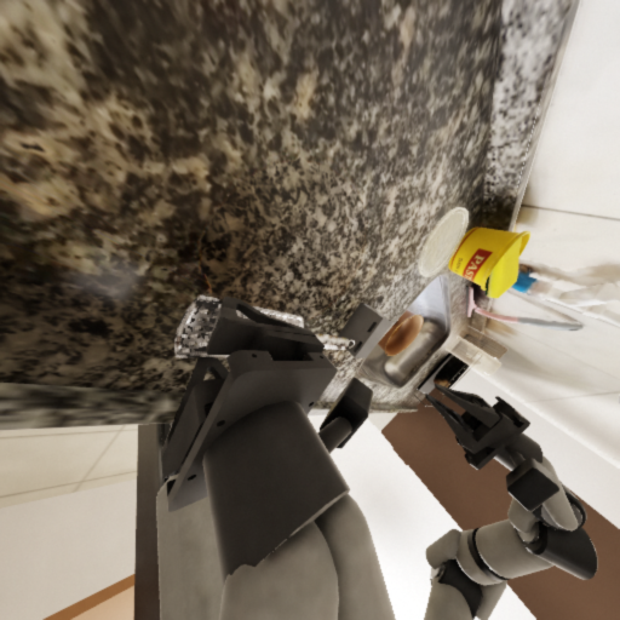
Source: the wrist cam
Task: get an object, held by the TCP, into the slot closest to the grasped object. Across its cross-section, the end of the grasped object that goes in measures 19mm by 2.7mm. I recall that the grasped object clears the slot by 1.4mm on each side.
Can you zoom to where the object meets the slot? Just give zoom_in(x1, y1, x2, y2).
zoom_in(290, 280, 420, 410)
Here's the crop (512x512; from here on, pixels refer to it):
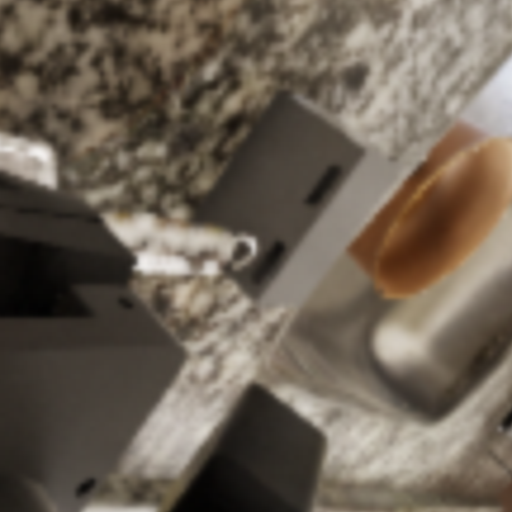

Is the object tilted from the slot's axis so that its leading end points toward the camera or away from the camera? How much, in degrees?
2 deg toward

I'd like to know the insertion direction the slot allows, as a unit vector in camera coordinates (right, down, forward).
[0.68, 0.20, 0.71]

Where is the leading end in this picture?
(252, 254)

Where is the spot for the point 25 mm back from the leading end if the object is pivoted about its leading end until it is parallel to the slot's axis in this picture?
(219, 249)

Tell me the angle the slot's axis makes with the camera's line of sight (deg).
30

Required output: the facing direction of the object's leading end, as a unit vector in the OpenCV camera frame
[0.71, 0.18, 0.68]

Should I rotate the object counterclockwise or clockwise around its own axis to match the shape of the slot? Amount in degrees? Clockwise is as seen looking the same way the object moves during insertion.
Unclear from this view: somewhere between 6 deg clockwise and 22 deg counterclockwise. A closer look or another angle would help.

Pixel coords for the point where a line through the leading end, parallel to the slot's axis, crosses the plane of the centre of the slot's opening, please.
(269, 257)

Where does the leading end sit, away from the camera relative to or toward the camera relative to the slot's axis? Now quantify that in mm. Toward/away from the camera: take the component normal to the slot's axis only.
Unclear from this view: probably between 5 mm toward and 5 mm away. I'd look again from closer, or from another side.

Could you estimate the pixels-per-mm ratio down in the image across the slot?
2.4
